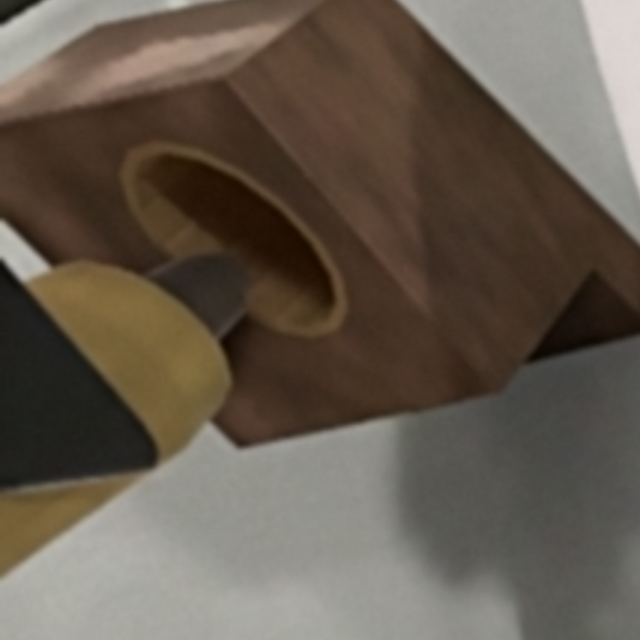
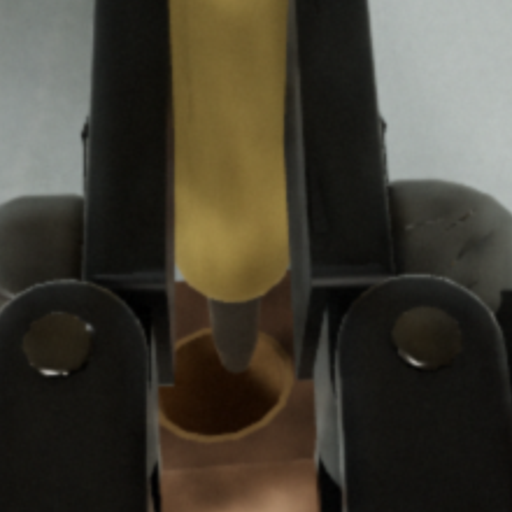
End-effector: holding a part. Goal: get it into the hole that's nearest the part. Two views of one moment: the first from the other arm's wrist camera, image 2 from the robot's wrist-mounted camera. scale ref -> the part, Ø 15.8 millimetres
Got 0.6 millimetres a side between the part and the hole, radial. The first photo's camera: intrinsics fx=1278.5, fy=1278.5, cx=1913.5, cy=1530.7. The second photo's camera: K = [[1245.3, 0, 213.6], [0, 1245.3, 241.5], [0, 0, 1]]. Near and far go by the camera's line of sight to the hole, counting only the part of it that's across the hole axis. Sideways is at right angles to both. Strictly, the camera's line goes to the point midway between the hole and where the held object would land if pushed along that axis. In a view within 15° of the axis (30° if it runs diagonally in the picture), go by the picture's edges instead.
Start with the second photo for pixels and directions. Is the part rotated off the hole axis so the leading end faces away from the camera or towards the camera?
Away

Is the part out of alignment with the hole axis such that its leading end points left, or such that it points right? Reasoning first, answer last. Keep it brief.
Leading end at (236, 363)
50 mm back along its center line: (225, 47)
If it were straight, that would be at (158, 51)
The difference has a component of 66.4 px right
At about 9.9 px/mm, that's 66.4 / 9.9 = 6.7 mm
Its back end leans asin(6.7 / 50) = 8° that way, so its leading end points left
=> Left

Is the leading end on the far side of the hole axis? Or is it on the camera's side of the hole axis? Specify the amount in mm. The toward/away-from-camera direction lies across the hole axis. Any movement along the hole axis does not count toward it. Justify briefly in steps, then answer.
The second photo: leading end at (236, 363), hole at (219, 381)
The first photo: leading end at (234, 269), hole at (238, 243)
Let g be the gap along the axis, d the offset away from the second photo's camera, and s the offset to the right in the second photo
s ≈ 2.7 mm
In the second photo it looks 1.7 mm out along the axis: 0.64 g + 0.77 d - 0.01 s = 1.7
In the first photo it looks 1.1 mm across the axis (down is positive): 1.0 d - 0.06 s = 1.1
Solving: g = 1.2 mm, d = 1.3 mm
=> 1.3 mm to the far side
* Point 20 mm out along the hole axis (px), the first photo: (173, 303)
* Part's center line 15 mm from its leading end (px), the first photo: (170, 316)
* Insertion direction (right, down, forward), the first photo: [-0.21, -0.86, 0.47]
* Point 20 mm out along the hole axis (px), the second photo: (191, 276)
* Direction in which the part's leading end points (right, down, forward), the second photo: [0.03, 0.70, 0.71]
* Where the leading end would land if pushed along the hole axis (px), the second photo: (238, 368)
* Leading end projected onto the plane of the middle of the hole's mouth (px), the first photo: (237, 265)
